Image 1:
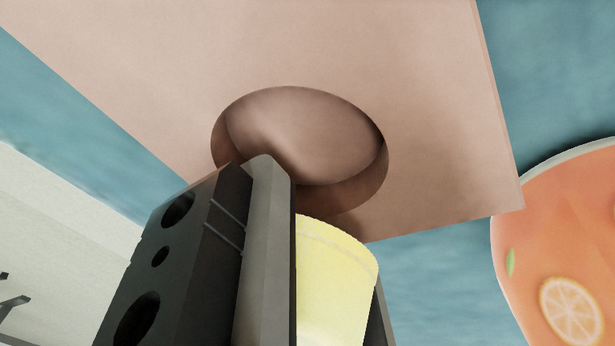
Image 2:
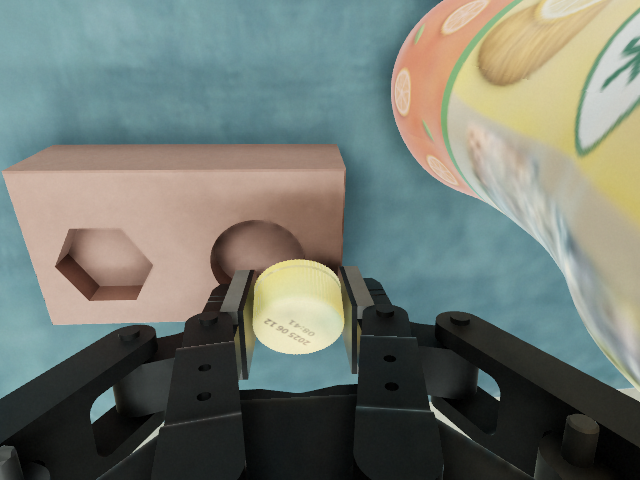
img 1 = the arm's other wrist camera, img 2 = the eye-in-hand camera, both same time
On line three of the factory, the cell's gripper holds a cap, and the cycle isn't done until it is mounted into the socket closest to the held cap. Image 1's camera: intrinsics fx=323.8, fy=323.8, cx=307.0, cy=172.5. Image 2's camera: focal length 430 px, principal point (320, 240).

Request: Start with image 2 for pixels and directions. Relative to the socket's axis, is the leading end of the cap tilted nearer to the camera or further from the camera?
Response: nearer
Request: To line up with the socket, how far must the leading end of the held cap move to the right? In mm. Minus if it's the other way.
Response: -15
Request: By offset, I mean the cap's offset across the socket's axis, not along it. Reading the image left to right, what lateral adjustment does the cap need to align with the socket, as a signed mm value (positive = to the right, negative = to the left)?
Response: -15 mm
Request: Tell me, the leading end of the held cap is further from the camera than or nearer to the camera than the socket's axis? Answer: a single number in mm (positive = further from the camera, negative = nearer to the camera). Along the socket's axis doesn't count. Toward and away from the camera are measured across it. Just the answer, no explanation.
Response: +5
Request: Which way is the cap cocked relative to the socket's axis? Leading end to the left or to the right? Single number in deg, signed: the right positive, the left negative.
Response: -1
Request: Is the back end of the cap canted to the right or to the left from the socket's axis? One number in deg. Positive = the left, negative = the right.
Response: -1
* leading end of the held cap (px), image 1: (304, 250)
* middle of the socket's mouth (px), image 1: (298, 164)
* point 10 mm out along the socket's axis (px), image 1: (290, 204)
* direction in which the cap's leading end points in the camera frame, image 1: [0.30, -0.77, 0.57]
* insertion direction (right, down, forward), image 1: [0.11, -0.71, 0.69]
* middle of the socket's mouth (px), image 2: (258, 263)
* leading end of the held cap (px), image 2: (297, 291)
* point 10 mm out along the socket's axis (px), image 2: (256, 277)
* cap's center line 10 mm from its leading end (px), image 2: (298, 312)
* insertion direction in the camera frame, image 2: [-0.06, -0.45, 0.89]
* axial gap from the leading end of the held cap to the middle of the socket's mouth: 10 mm
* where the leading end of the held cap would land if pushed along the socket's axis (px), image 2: (297, 276)
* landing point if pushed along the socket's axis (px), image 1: (309, 213)
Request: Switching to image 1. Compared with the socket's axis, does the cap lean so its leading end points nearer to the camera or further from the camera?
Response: nearer
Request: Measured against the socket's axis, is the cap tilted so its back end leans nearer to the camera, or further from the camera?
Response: further
